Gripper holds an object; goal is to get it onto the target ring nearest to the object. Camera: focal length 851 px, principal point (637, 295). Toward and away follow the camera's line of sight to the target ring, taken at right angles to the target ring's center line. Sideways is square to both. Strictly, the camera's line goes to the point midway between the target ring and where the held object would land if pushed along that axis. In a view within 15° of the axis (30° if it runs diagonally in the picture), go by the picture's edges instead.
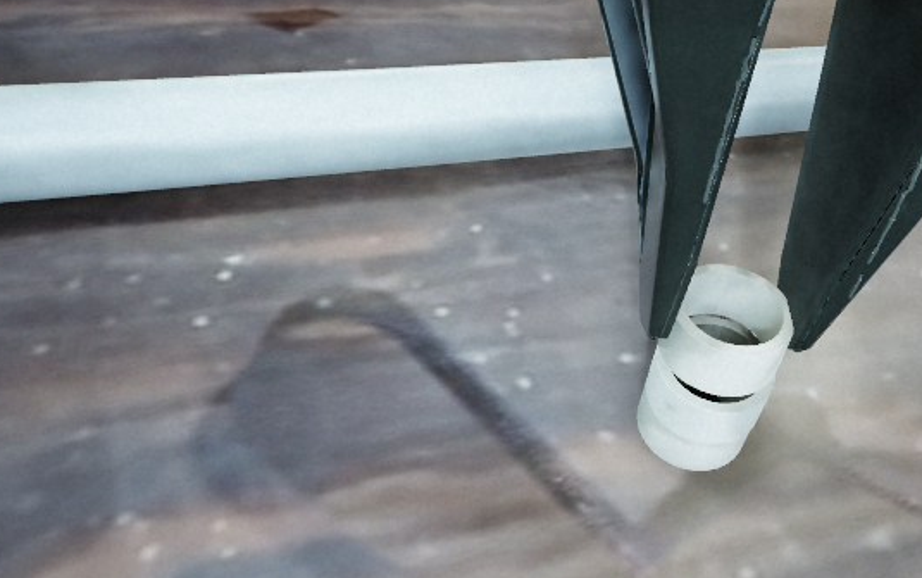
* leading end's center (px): (717, 349)
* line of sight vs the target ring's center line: 41°
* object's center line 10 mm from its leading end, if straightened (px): (732, 311)
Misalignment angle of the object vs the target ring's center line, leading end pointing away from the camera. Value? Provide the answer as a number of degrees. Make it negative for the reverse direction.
-4
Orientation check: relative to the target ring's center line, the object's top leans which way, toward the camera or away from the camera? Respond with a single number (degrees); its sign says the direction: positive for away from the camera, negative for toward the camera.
4
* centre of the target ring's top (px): (716, 362)
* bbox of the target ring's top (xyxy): [656, 315, 775, 413]
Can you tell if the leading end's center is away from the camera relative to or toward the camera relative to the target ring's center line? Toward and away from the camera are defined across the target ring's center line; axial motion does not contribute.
away
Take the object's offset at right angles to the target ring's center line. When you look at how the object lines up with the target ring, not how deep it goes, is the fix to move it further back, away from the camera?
No
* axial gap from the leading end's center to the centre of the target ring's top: 1.5 mm
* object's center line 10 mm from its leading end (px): (732, 308)
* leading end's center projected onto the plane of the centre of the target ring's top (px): (715, 354)
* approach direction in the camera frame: [-0.18, 0.66, 0.73]
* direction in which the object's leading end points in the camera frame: [-0.18, 0.71, 0.68]
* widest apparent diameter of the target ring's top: 124 px
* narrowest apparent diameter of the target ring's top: 92 px
